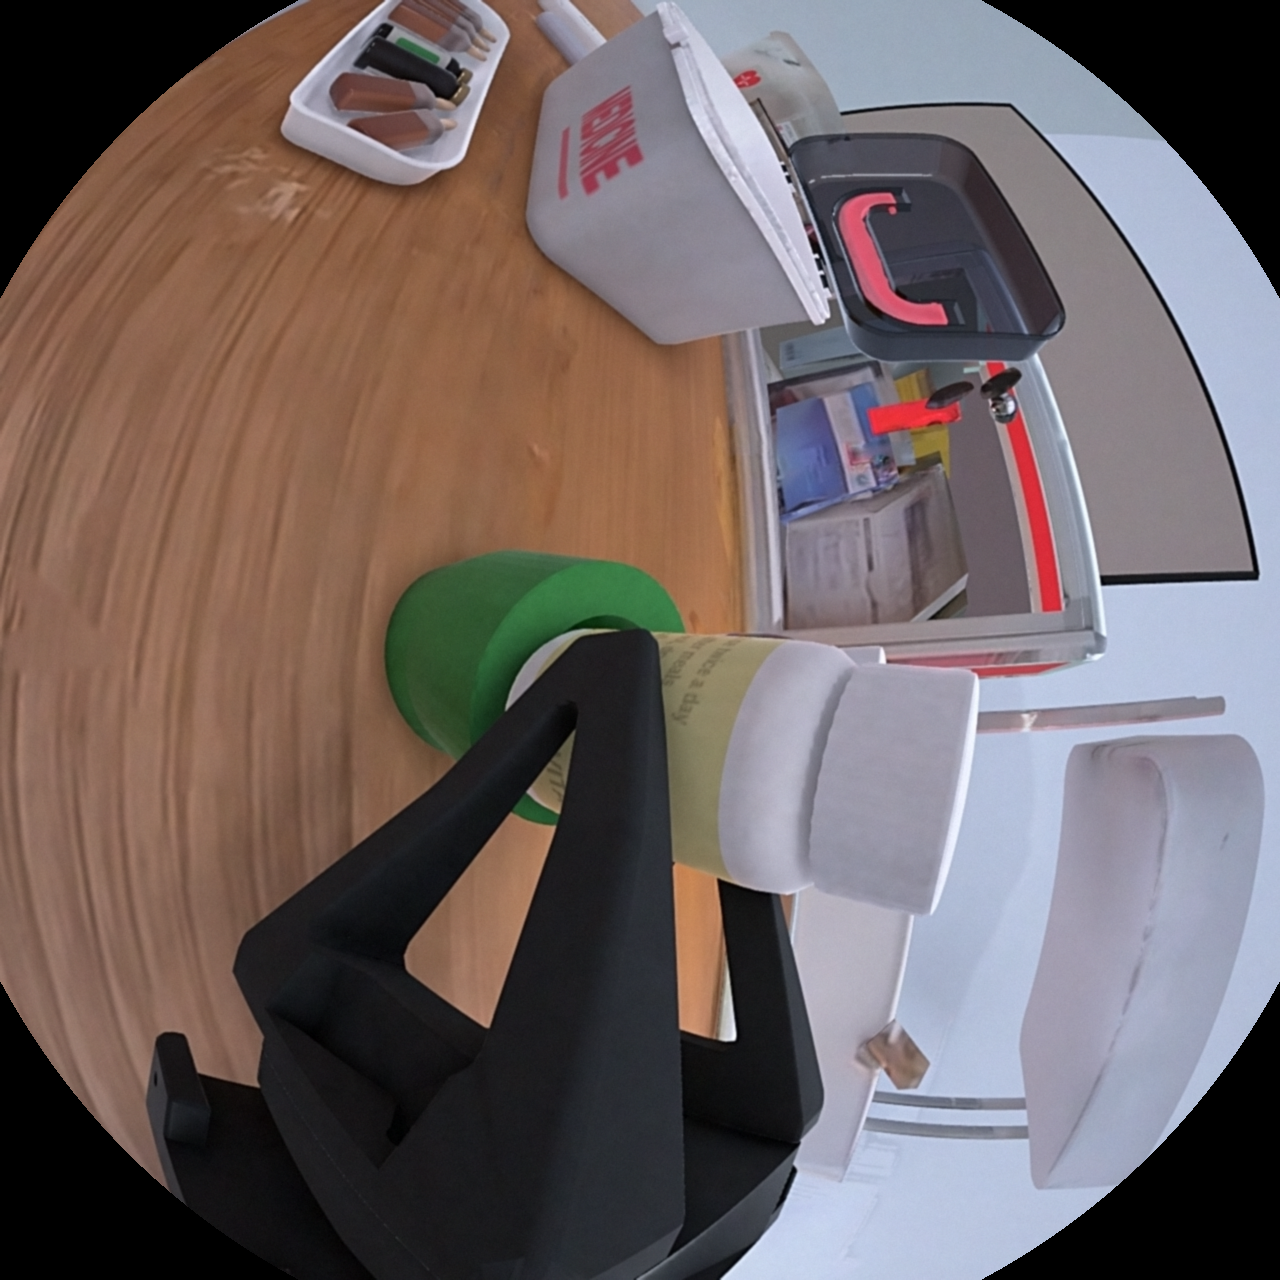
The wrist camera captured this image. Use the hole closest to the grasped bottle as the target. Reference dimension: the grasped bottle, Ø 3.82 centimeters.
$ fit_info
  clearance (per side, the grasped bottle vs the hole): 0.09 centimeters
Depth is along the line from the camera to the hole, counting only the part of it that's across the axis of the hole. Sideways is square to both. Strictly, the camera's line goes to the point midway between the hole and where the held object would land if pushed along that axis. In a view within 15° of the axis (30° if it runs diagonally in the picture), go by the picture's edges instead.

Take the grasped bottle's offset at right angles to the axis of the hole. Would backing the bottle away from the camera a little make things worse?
No
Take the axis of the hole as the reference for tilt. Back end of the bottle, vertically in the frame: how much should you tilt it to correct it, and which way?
10°, down
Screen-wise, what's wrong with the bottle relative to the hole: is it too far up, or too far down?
It's too far down on the screen.
